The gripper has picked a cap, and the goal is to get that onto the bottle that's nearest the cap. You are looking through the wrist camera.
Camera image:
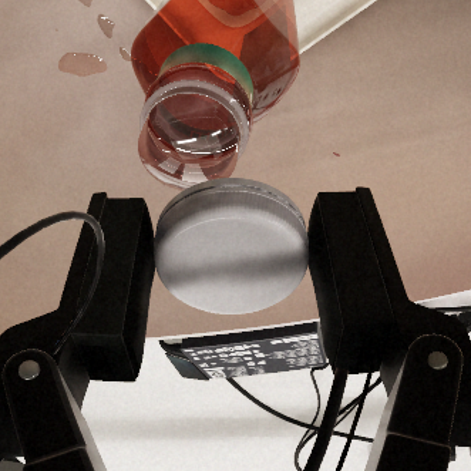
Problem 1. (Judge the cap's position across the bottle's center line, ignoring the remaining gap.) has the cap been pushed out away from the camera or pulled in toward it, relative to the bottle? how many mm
pulled in toward the camera, 7.7 mm
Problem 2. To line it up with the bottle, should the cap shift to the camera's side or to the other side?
the other side
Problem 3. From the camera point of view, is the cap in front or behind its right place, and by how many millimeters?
In front, 7.7 mm
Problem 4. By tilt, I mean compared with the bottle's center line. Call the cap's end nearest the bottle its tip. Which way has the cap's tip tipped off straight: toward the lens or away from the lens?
Away from the lens, by 2°.
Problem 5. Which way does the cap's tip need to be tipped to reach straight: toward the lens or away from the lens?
Toward the lens, by 2°.
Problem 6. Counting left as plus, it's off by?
-18.0 mm
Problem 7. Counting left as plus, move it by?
18.0 mm
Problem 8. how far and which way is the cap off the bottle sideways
18.0 mm right
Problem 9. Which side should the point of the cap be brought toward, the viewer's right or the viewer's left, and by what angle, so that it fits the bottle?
The viewer's right, 5°
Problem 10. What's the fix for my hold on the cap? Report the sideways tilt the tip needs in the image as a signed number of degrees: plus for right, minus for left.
5°
